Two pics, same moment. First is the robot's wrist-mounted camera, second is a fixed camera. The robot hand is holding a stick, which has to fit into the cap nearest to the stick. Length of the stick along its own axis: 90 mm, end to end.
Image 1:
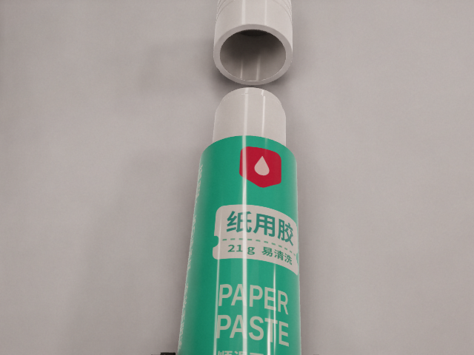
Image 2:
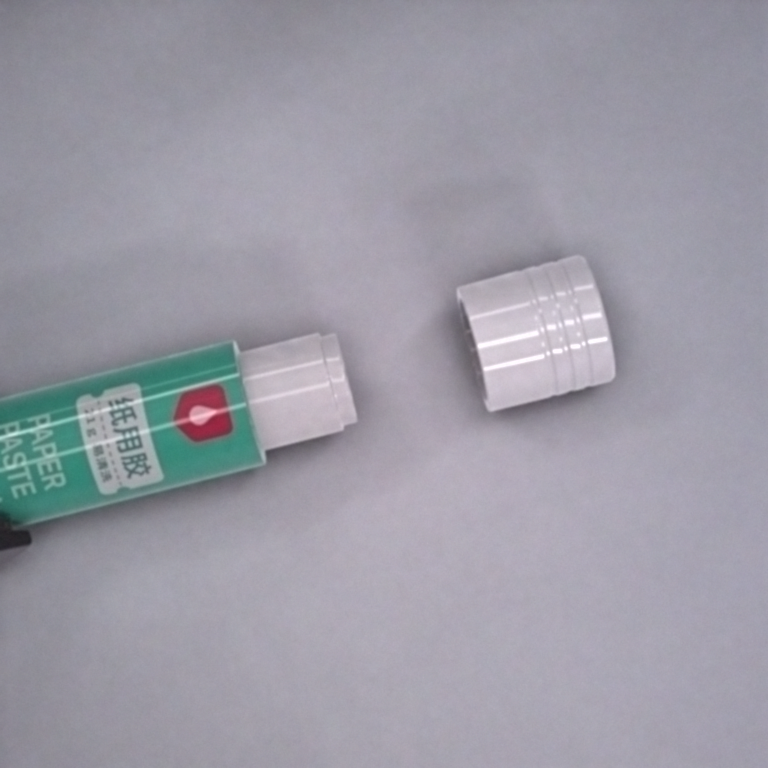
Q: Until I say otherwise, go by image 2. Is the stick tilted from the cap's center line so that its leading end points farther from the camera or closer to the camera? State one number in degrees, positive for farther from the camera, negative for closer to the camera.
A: -1
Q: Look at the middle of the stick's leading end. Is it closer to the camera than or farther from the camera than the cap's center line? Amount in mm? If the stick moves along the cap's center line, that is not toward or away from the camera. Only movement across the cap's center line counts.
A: closer, 3 mm
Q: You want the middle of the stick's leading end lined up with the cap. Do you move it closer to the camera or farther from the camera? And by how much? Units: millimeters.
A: farther, 3 mm
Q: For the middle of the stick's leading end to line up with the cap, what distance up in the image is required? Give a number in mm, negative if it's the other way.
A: -1
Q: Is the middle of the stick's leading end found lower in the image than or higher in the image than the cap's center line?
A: higher
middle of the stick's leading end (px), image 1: [250, 109]
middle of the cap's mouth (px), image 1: [252, 56]
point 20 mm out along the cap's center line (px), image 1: [251, 103]
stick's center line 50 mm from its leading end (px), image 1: [242, 279]
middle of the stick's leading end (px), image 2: [346, 377]
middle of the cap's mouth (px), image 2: [473, 349]
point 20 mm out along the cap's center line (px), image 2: [373, 375]
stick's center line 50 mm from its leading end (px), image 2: [95, 441]
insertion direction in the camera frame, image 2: [0.97, -0.25, 0.02]
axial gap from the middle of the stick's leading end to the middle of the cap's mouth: 25 mm
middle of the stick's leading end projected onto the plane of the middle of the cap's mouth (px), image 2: [472, 344]
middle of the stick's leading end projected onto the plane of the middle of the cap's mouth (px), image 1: [252, 48]
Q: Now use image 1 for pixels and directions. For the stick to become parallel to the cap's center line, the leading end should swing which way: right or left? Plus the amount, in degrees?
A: left, 1°
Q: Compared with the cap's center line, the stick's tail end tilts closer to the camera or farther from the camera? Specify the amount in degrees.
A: farther, 1°
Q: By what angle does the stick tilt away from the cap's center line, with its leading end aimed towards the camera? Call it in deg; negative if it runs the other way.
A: 1
